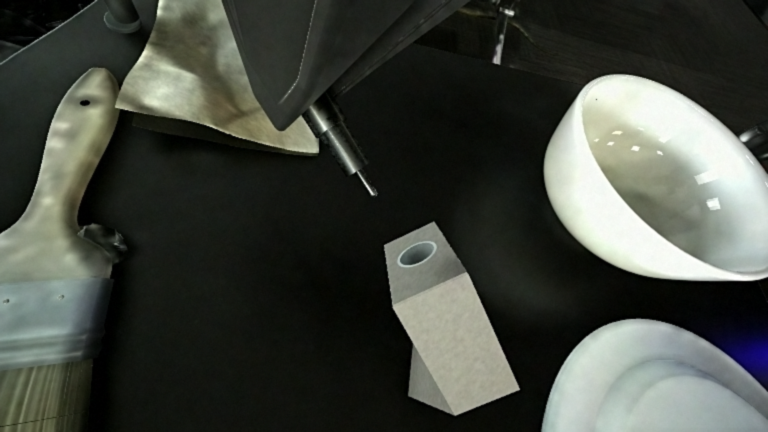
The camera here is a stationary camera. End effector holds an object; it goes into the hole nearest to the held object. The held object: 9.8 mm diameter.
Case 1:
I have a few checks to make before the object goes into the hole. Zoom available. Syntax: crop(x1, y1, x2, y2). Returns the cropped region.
crop(200, 80, 500, 380)
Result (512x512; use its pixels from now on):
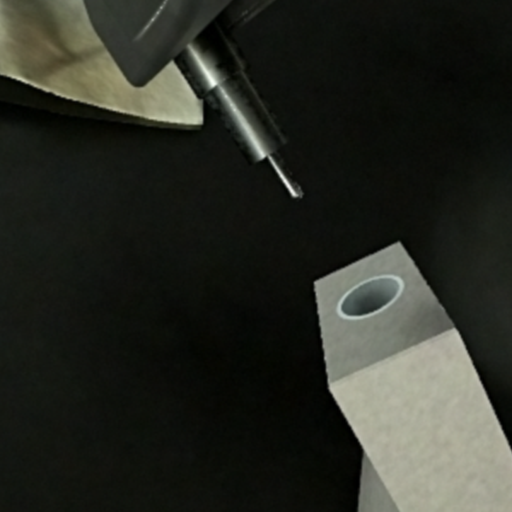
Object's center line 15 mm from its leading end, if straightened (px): (256, 118)
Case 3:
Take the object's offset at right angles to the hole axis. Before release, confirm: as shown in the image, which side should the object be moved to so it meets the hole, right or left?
Right
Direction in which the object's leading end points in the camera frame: [0.52, 0.82, 0.24]
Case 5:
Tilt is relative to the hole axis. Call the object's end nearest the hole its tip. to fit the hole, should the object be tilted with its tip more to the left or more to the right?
left
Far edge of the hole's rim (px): (362, 284)
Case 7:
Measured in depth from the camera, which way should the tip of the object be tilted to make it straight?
Away from the camera
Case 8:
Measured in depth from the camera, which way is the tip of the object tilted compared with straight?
Toward the camera
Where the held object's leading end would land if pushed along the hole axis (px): (363, 322)
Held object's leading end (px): (299, 199)
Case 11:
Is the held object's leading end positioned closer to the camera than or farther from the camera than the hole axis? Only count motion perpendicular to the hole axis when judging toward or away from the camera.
Closer
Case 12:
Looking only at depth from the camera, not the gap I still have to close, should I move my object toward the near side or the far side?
Toward the far side.
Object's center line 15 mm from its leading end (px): (249, 121)
